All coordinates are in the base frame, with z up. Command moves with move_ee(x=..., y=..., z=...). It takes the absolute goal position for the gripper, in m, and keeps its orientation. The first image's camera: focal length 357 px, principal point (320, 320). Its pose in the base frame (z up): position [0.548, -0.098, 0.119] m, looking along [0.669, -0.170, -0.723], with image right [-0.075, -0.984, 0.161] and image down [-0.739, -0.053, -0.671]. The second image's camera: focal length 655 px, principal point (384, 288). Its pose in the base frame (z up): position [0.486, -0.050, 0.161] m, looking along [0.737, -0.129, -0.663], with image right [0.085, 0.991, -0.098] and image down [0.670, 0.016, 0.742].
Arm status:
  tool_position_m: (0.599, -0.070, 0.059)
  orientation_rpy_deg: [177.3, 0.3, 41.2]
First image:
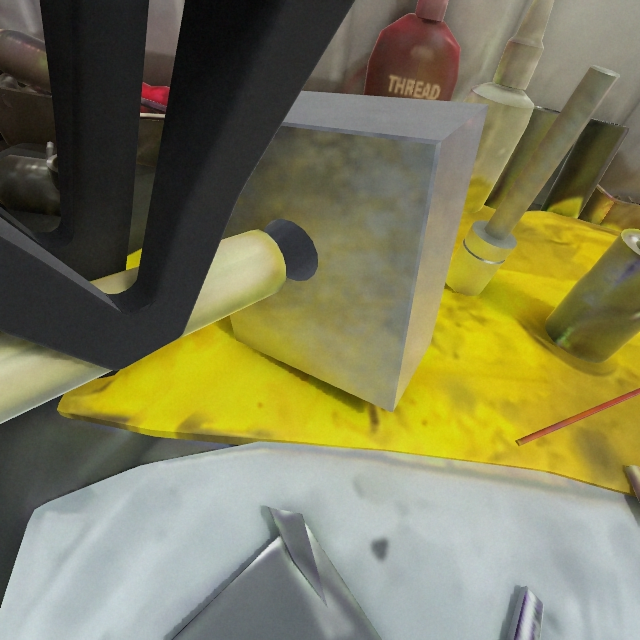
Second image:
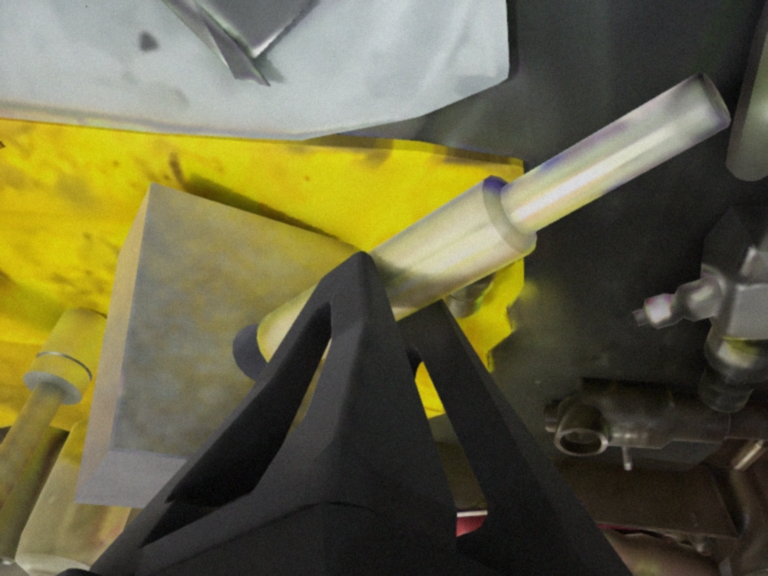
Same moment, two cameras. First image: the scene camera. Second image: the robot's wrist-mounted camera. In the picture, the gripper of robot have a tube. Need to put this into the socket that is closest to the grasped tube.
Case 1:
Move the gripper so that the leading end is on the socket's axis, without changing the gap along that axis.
move_ee(x=0.598, y=-0.071, z=0.058)
